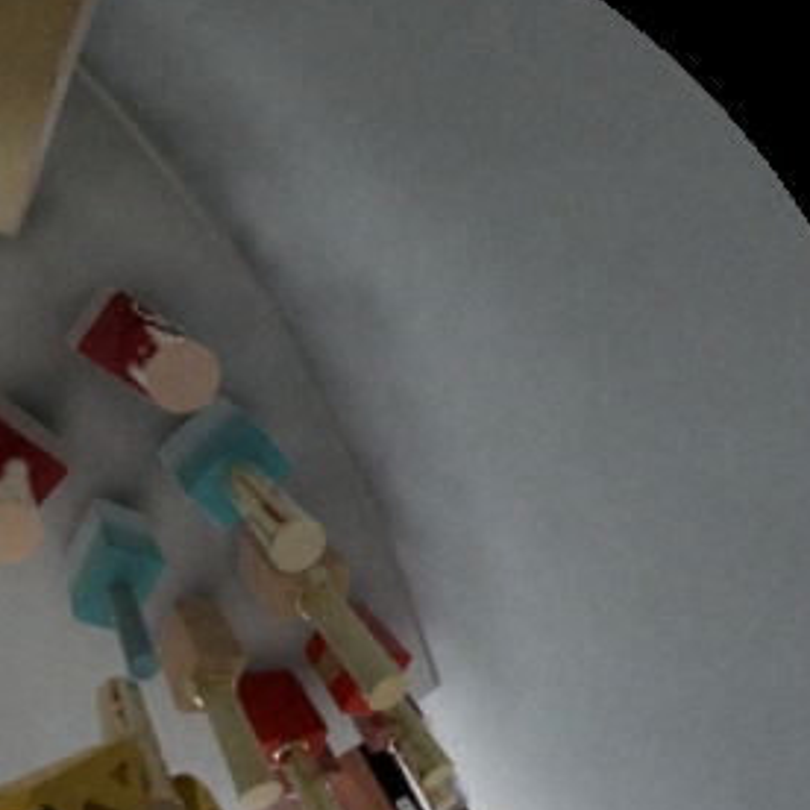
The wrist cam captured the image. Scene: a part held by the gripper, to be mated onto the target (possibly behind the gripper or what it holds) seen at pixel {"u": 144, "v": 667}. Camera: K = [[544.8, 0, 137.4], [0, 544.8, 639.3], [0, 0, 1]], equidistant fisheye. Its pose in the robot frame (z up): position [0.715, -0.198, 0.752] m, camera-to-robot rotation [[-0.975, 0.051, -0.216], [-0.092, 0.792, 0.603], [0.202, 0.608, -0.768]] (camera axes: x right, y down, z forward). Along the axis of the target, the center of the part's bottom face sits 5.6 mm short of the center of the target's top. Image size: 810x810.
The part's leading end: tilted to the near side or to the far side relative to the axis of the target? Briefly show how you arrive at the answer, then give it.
Leading end at (118, 696)
30 mm back along its center line: (138, 774)
If it were straight, that would be at (141, 786)
The difference has a component of 11.3 px to the near side
At about 2.6 px/mm, that's 11.3 / 2.6 = 4.3 mm
Its back end leans asin(4.3 / 30) = 8° that way, so its leading end points to the far side
Answer: far side

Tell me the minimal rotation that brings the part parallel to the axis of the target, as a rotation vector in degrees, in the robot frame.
[-8, -2, 0]

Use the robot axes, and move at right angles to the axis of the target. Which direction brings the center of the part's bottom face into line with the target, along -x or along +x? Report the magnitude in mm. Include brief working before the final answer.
Move right ≈ 8.8 mm, along [-0.96, -0.29, 0.00]
Move to the far side ≈ -2.0 mm, along [-0.29, 0.96, 0.00]
x: 8.8 × -0.96 + -2.0 × -0.29 = -7.9 mm
Answer: -x, 7.9 mm

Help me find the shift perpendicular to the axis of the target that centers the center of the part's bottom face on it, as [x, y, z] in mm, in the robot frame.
[-7.9, -4.4, 0.0]

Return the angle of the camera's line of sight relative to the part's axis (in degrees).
37°

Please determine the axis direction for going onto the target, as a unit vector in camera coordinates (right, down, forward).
[-0.20, -0.61, 0.77]

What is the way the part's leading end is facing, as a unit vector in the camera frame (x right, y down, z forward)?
[-0.18, -0.49, 0.85]

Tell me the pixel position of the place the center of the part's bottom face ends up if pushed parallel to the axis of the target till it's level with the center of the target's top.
(114, 682)

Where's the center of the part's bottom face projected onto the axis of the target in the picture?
(148, 681)
